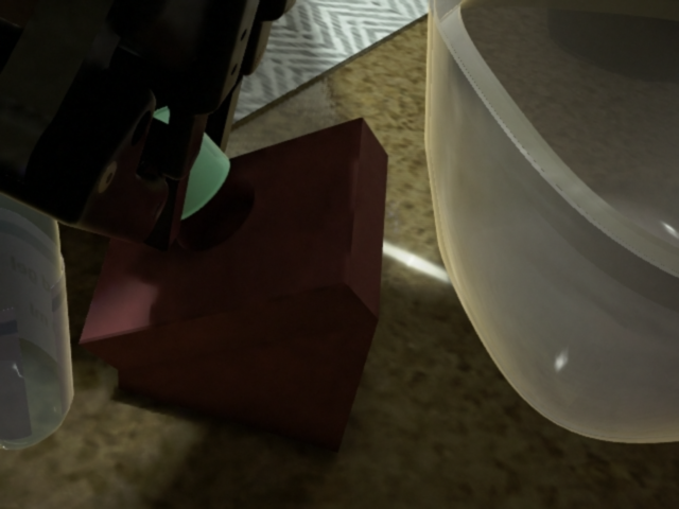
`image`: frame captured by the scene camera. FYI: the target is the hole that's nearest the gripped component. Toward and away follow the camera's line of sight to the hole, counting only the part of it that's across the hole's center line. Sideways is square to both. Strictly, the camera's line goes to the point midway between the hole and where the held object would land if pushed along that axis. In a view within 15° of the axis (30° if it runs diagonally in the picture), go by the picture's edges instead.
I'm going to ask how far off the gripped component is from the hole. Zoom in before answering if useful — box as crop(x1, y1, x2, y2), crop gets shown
crop(120, 140, 280, 300)
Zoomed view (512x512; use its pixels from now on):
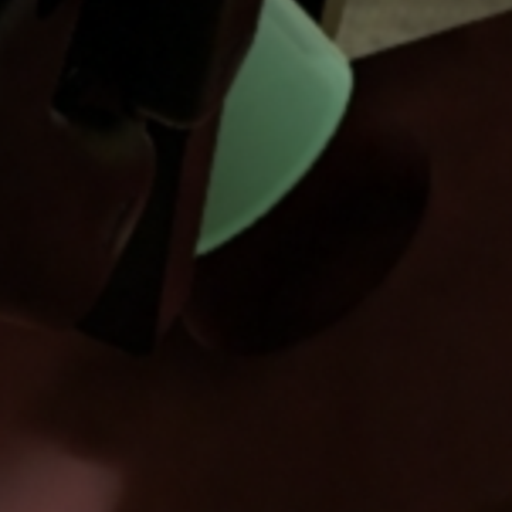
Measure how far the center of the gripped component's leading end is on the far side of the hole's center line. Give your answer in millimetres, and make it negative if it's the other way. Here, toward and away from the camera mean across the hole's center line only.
3.3
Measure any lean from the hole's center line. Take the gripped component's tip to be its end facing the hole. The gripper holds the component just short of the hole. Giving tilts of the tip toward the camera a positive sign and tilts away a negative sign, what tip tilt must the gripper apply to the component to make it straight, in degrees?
-13°
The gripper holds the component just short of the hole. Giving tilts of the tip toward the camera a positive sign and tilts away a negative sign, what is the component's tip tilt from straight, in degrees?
+13°
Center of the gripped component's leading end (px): [244, 158]
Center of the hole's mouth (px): [301, 228]
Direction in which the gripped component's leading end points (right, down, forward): [0.57, 0.63, 0.53]
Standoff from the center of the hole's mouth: 7.0 mm
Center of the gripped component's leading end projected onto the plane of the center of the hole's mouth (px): [291, 206]
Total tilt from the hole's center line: 13°
